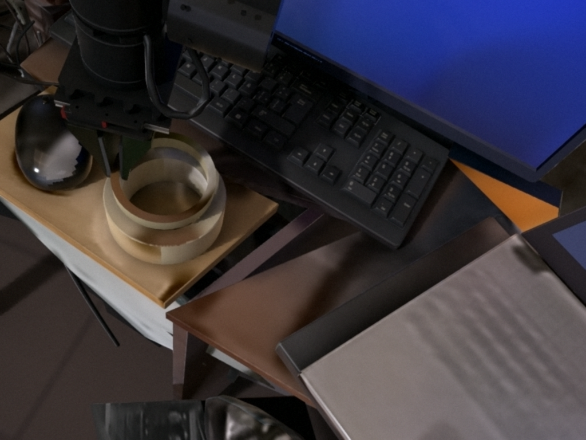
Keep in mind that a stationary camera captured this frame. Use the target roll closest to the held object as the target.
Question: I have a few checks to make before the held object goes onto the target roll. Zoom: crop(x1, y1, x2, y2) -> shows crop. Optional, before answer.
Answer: crop(50, 100, 260, 310)
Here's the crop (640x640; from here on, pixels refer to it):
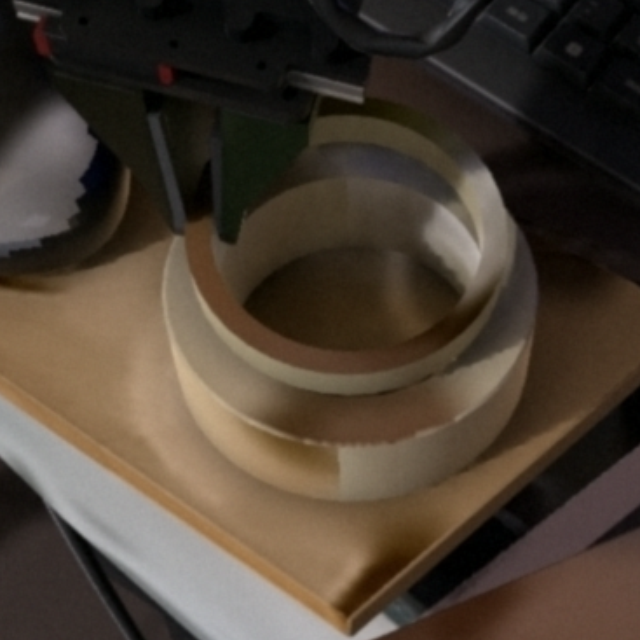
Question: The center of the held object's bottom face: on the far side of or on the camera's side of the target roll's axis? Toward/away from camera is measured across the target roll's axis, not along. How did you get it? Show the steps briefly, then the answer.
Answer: Bottom at (351, 253), target roll at (355, 283)
Gap along the axis ≈ 7.9 mm
Pushed straight on, it lands at (351, 267)
Its miss has a component of 15.5 px away from the camera
Scale that way ≈ 2.81 px/mm
Offset = 15.5 / 2.81 = 5.5 mm
So: Far side
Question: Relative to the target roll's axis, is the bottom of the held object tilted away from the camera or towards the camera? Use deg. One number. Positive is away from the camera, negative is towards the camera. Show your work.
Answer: Bottom at (351, 253)
10 mm back along its center line: (350, 237)
If it were straight, that would be at (350, 233)
The difference has a component of 3.5 px towards the camera
At about 2.86 px/mm, that's 3.5 / 2.86 = 1.2 mm
Its back end leans asin(1.2 / 10) = 7° that way, so its bottom points away from the camera
So: 7
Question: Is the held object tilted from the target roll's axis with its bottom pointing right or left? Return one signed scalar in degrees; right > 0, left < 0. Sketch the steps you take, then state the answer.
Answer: Bottom at (351, 253)
10 mm back along its center line: (350, 237)
If it were straight, that would be at (350, 233)
The difference has a component of 0.4 px left
At about 3.55 px/mm, that's 0.4 / 3.55 = 0.1 mm
Its back end leans asin(0.1 / 10) = 1° that way, so its bottom points right
So: 1
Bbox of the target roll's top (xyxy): [161, 137, 538, 446]
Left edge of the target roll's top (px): (160, 285)
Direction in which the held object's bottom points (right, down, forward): [-0.21, 0.38, 0.90]
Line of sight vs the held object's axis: 26 degrees
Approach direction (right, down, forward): [-0.21, 0.49, 0.85]
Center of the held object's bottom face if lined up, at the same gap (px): (355, 268)
